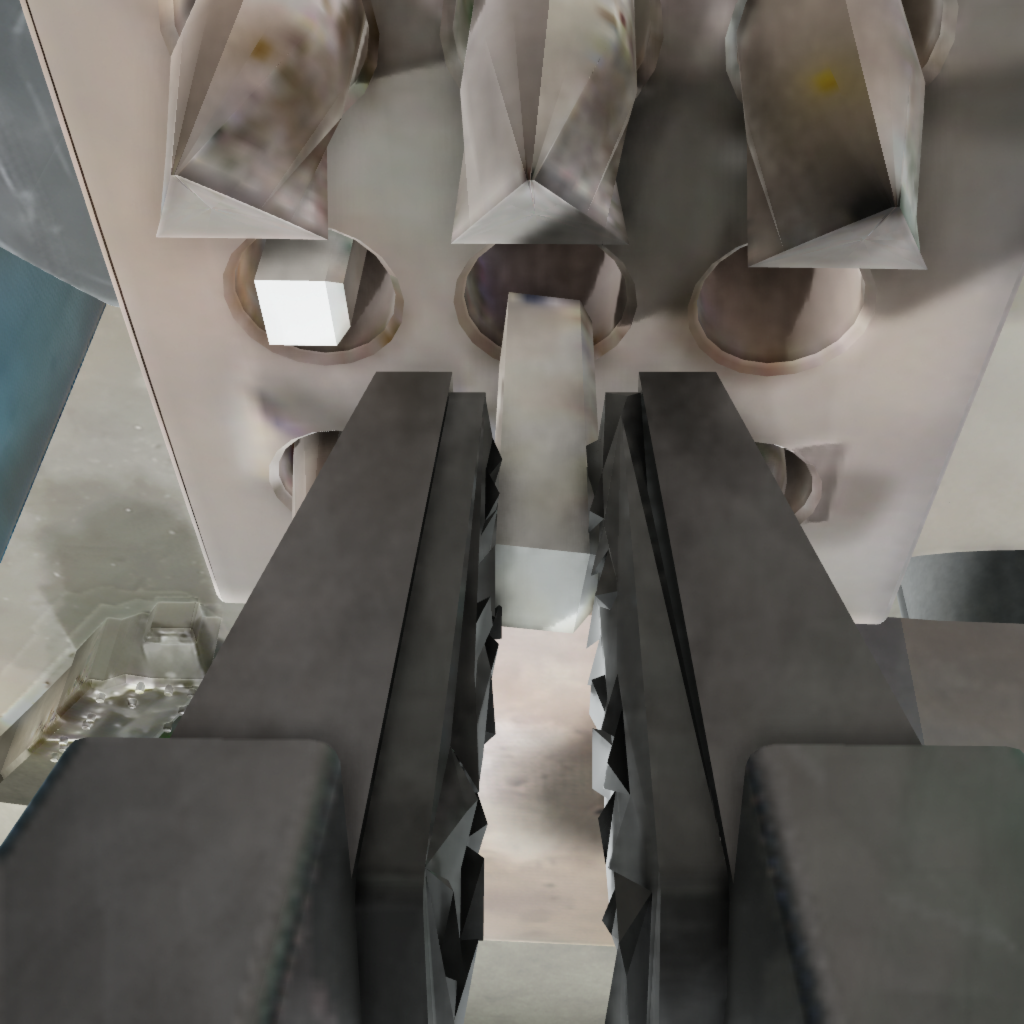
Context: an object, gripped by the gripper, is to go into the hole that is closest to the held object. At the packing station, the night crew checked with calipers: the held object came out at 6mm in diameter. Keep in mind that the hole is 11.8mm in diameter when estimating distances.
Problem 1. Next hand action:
Swing the object's back end 10° away from the camera, pivoting on its leading end. Then guide it straight in.

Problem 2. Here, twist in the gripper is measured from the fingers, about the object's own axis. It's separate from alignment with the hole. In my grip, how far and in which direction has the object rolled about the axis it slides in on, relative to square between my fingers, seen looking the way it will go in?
7° clockwise

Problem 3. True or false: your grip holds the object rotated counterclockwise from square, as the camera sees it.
False

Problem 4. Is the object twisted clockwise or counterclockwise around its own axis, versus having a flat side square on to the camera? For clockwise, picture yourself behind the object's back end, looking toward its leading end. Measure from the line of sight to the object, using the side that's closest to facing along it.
clockwise
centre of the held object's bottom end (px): (545,333)
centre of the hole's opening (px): (545,304)
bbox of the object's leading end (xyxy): [499, 292, 594, 373]
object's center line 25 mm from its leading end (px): (544,570)
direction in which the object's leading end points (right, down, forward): [0.02, -0.64, 0.77]
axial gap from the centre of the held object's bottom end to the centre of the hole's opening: 2.6 mm
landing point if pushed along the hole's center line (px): (547,309)
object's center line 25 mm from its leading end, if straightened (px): (530,621)
